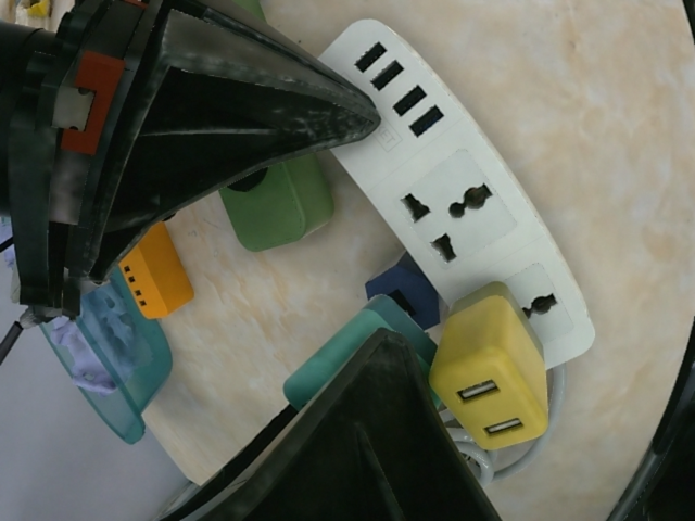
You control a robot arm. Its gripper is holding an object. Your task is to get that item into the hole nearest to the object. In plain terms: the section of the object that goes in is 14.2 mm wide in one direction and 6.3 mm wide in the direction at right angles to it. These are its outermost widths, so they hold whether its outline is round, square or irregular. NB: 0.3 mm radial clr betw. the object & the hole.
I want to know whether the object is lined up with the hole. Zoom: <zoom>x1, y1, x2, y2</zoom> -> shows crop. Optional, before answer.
<zoom>390, 260, 510, 380</zoom>
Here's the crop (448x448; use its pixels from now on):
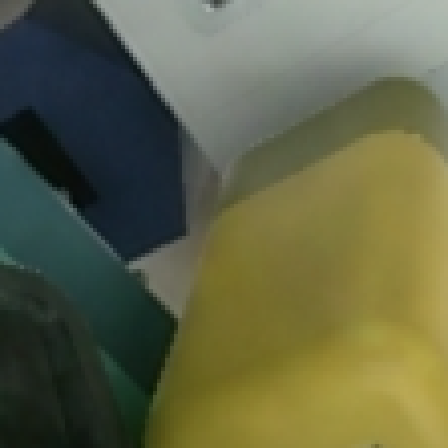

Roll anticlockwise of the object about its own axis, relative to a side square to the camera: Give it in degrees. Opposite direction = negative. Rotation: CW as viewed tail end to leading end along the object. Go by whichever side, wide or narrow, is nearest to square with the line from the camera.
-14

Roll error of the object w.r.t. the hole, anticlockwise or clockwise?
Anticlockwise

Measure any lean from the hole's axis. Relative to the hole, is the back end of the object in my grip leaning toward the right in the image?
No

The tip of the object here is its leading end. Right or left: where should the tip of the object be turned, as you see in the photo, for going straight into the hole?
left

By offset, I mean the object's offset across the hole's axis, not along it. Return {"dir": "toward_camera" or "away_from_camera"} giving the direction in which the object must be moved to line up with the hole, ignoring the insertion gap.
{"dir": "away_from_camera"}

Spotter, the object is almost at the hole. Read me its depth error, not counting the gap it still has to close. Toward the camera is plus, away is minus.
+3 mm

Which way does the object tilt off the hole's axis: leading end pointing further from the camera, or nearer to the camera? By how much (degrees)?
1° further

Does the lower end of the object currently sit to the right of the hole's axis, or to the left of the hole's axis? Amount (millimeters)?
9 mm right

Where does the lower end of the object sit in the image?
(94, 239)

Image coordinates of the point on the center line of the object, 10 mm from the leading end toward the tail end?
(64, 285)

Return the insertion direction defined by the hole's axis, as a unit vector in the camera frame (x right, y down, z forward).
[0.41, -0.38, 0.83]

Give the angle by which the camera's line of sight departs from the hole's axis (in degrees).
34

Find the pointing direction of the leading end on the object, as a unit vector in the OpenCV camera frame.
[0.49, -0.33, 0.81]

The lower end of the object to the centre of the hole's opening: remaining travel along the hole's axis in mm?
14 mm

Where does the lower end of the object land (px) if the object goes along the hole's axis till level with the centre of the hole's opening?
(123, 178)
